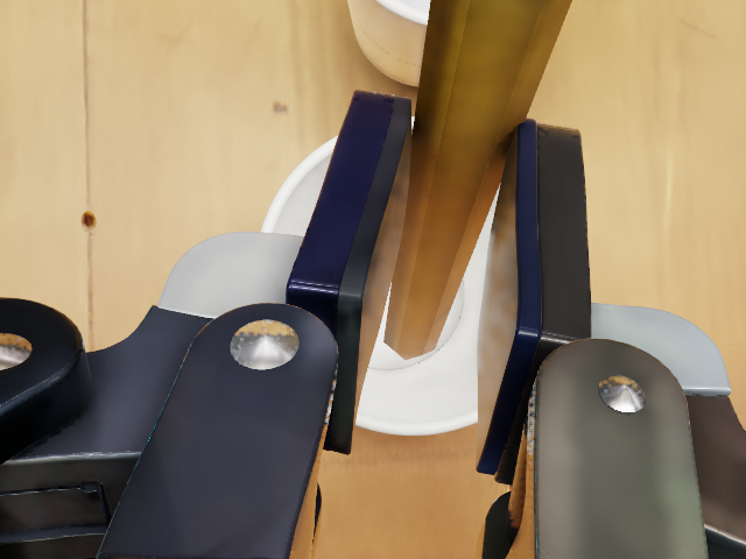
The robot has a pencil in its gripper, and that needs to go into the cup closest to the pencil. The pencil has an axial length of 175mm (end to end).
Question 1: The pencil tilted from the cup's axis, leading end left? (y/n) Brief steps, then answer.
Leading end at [405, 359]
50 mm back along its center line: [419, 307]
If it were straight, that would be at [430, 366]
The difference has a component of 9.9 px left
At about 5.02 px/mm, that's 9.9 / 5.02 = 2.0 mm
Its tail end leans asin(2.0 / 50) = 2° that way, so its leading end points right
Answer: No

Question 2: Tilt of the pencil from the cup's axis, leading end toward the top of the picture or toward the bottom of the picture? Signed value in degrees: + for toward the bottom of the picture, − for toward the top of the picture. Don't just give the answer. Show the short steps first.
Leading end at [405, 359]
50 mm back along its center line: [419, 307]
If it were straight, that would be at [430, 366]
The difference has a component of 59.0 px toward the top of the picture
At about 5.05 px/mm, that's 59.0 / 5.05 = 11.7 mm
Its tail end leans asin(11.7 / 50) = 14° that way, so its leading end points toward the bottom of the picture
Answer: +14

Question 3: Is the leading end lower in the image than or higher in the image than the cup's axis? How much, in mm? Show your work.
Leading end at [405, 359], cup at [415, 275]
Gap along the axis ≈ 20.4 mm
Pushed straight in, it lands at [398, 357]
Its miss has a component of 82.2 px toward the bottom of the picture
Scale that way ≈ 3.62 px/mm
Offset = 82.2 / 3.62 = 22.7 mm
Answer: Lower, 22.7 mm
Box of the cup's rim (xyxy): [266, 126, 564, 424]
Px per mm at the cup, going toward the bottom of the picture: 3.6
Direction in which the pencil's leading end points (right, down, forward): [-0.02, 0.29, 0.96]
